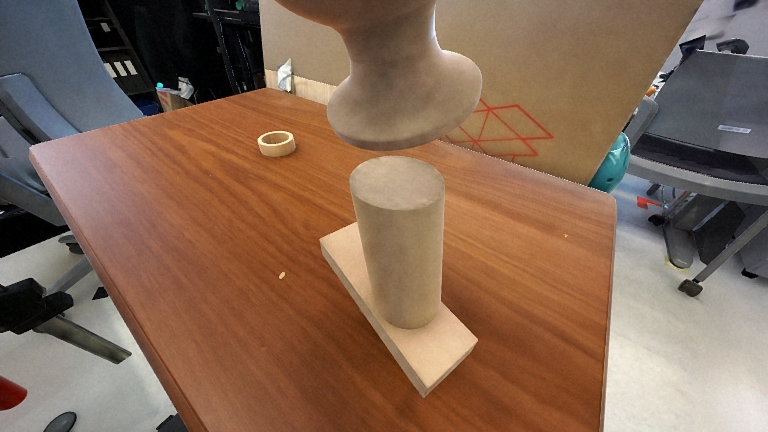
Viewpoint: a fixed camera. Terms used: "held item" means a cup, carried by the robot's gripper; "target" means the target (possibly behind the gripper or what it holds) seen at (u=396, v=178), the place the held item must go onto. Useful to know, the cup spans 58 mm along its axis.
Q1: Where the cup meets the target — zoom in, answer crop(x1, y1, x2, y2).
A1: crop(220, 0, 500, 280)
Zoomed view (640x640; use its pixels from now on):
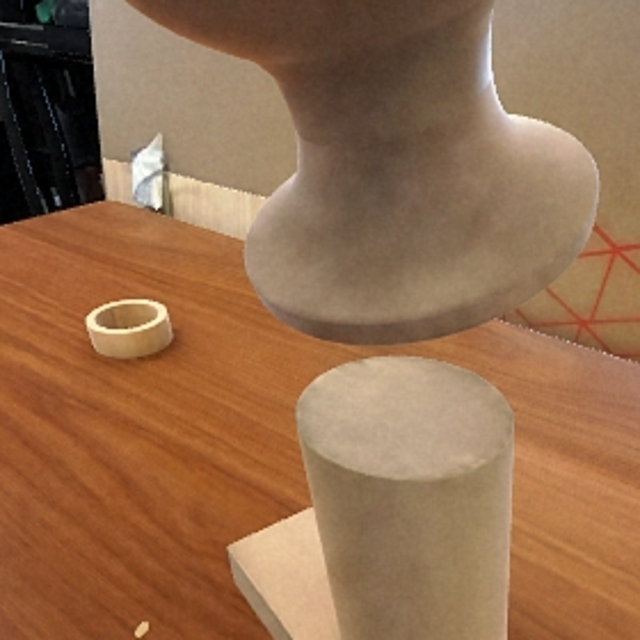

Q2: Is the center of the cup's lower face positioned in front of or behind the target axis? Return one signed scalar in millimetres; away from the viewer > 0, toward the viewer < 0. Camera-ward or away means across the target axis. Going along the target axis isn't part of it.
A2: 4

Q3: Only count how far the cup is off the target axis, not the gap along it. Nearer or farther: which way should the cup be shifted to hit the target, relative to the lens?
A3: Nearer

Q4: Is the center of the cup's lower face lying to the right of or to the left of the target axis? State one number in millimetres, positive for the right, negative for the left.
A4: 0

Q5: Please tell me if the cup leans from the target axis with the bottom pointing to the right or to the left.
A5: Right

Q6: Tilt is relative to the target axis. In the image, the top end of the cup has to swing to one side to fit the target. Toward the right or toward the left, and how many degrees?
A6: Toward the right, 13°

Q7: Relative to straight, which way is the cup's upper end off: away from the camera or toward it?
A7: Its upper end is off toward the camera.

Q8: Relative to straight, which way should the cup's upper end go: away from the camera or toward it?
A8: Its upper end should go away from the camera.
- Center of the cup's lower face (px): (415, 235)
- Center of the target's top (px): (404, 408)
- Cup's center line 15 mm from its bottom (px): (390, 98)
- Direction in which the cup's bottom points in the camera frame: [0.23, 0.57, 0.79]
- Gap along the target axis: 22 mm
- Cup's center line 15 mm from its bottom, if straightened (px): (425, 85)
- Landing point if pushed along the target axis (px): (405, 393)
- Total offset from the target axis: 4 mm
